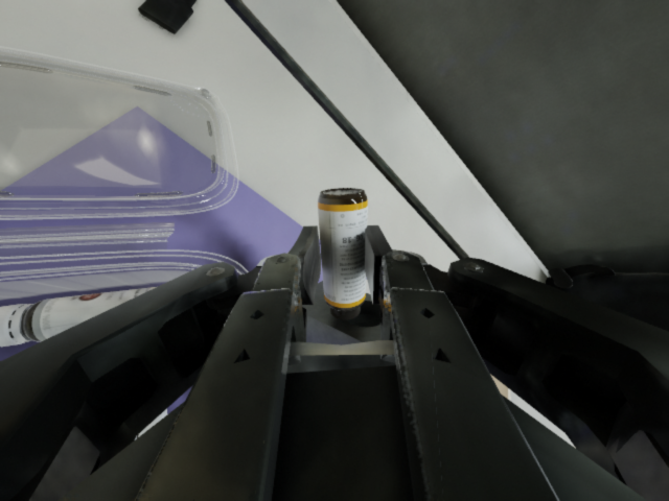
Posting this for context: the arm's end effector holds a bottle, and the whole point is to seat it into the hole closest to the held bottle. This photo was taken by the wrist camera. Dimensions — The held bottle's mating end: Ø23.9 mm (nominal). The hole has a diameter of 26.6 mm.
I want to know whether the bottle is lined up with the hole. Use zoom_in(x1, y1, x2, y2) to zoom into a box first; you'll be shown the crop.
zoom_in(230, 90, 480, 340)
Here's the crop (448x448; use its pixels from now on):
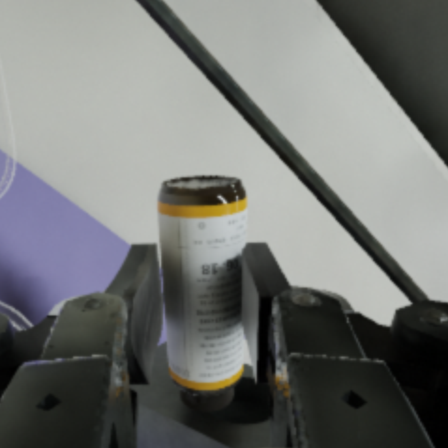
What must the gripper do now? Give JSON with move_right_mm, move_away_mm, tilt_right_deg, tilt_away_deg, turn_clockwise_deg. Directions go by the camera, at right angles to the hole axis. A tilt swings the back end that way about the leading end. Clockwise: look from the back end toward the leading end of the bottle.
{"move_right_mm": 11.9, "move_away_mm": 1.4, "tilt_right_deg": 0, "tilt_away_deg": 5, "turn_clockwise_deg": 0}
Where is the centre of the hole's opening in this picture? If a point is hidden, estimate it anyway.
(241, 398)
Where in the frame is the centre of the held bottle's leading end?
(206, 392)
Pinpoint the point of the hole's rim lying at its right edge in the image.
(281, 399)
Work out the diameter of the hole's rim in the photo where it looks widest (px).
79 px
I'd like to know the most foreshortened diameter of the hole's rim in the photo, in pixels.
47 px
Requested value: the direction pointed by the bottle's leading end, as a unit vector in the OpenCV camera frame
[0.04, 0.91, 0.41]
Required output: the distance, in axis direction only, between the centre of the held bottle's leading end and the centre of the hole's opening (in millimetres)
3.0 mm
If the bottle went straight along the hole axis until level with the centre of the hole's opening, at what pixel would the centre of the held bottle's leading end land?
(206, 400)
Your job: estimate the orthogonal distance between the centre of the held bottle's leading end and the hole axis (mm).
12.0 mm
